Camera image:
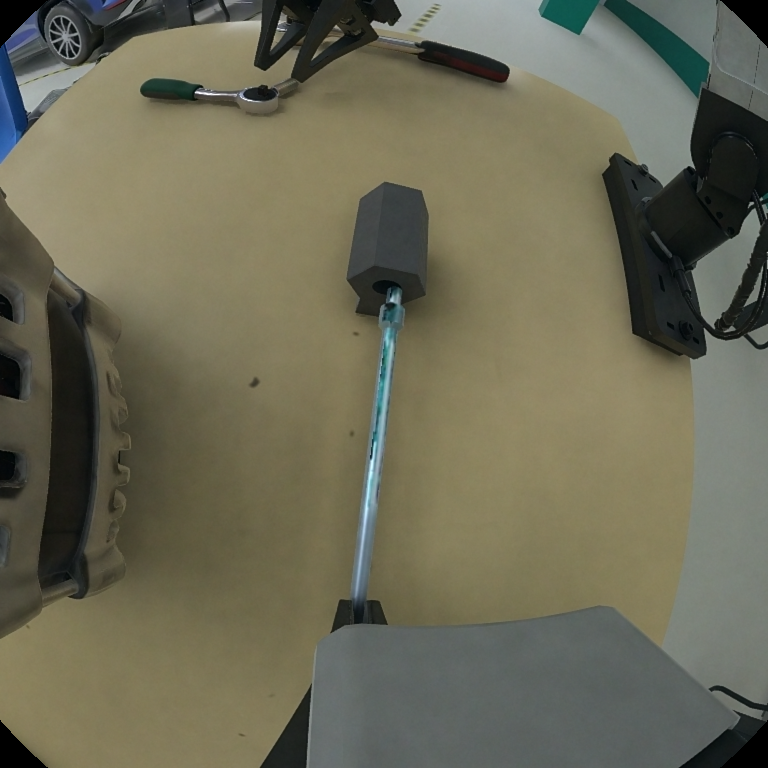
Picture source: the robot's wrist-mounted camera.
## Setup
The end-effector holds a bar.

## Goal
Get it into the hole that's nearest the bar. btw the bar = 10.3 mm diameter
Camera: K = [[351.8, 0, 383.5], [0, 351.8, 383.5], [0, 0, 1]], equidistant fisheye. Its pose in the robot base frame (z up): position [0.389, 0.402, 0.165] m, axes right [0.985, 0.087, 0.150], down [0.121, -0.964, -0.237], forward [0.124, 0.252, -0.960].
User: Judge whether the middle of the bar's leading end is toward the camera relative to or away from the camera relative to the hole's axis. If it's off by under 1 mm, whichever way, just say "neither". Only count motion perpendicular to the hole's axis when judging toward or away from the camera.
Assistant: Toward

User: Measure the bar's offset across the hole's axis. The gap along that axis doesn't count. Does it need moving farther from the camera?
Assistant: Yes.

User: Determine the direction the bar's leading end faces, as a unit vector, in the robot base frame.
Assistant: [0.03, 1.00, 0.00]

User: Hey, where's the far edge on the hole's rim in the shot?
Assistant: (386,294)

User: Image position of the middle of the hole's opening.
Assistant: (386,287)

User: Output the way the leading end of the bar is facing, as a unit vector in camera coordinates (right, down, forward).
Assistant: [0.11, -0.96, 0.26]

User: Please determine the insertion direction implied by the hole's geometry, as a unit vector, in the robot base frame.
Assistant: [0.00, 1.00, 0.00]

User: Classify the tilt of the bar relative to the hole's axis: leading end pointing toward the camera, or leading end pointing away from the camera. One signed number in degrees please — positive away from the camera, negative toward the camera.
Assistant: 0

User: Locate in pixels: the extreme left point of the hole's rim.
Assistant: (372,286)

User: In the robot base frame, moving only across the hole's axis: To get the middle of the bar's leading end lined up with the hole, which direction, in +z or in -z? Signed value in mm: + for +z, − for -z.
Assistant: -2.1

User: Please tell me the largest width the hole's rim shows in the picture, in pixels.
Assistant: 30 px

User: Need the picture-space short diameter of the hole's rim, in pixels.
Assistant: 15 px

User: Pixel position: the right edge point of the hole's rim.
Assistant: (401,289)

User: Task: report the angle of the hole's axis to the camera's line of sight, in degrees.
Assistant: 60°

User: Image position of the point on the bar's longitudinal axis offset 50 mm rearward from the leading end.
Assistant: (381,402)

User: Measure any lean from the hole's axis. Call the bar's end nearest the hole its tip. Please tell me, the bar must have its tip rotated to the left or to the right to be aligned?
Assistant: To the left.

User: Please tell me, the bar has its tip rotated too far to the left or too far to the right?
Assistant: Too far to the right.

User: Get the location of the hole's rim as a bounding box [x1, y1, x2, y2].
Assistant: [372, 280, 401, 294]

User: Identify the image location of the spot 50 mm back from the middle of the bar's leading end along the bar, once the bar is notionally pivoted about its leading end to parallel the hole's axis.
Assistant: (385,402)

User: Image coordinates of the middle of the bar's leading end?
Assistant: (395,289)
